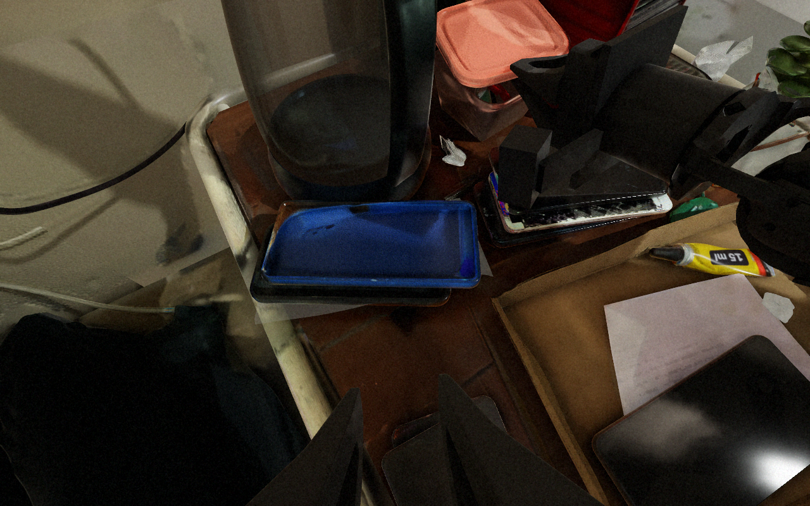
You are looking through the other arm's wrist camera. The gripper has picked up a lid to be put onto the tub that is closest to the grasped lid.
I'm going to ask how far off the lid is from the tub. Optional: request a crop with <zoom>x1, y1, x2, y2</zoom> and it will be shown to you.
<zoom>360, 0, 620, 260</zoom>
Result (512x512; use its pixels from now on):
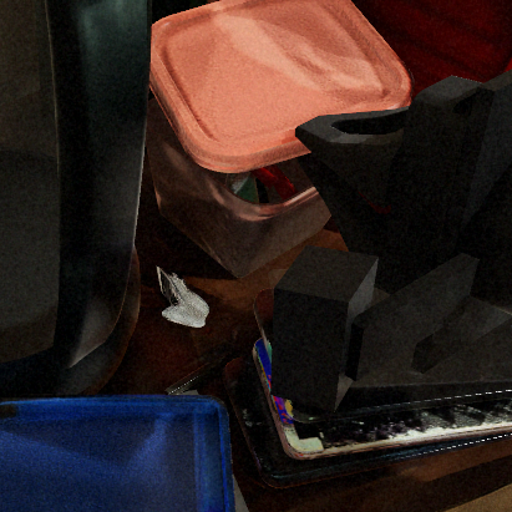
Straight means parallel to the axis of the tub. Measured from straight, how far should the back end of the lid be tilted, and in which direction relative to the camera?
4°, away from the camera
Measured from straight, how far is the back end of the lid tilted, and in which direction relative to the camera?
4°, toward the camera
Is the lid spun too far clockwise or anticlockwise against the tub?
clockwise
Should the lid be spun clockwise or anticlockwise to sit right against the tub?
anticlockwise
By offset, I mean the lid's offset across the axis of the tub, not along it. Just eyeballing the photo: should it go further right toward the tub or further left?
It should go further right.
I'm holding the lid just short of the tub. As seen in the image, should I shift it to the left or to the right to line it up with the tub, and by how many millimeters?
To the right, 1.5 mm
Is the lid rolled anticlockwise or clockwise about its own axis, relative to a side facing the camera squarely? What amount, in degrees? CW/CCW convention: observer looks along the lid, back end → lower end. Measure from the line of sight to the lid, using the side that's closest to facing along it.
anticlockwise, 28 deg
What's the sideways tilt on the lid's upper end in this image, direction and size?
Left, 5°
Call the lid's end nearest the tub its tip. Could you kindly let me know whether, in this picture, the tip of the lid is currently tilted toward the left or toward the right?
The tip is tilted toward the right.
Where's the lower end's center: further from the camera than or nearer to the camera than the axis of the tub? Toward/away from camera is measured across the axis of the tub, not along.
nearer
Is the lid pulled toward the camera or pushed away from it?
pulled
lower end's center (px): (268, 77)
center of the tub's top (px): (261, 123)
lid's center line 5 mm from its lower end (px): (269, 67)
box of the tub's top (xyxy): [124, 45, 402, 217]
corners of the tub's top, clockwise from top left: (124, 111), (261, 45), (402, 135), (261, 217)
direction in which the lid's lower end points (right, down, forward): [0.11, 0.43, 0.90]
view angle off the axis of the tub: 58 deg
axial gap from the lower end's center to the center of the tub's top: 27.4 mm
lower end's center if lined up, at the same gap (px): (273, 68)
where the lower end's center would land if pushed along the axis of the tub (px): (256, 132)
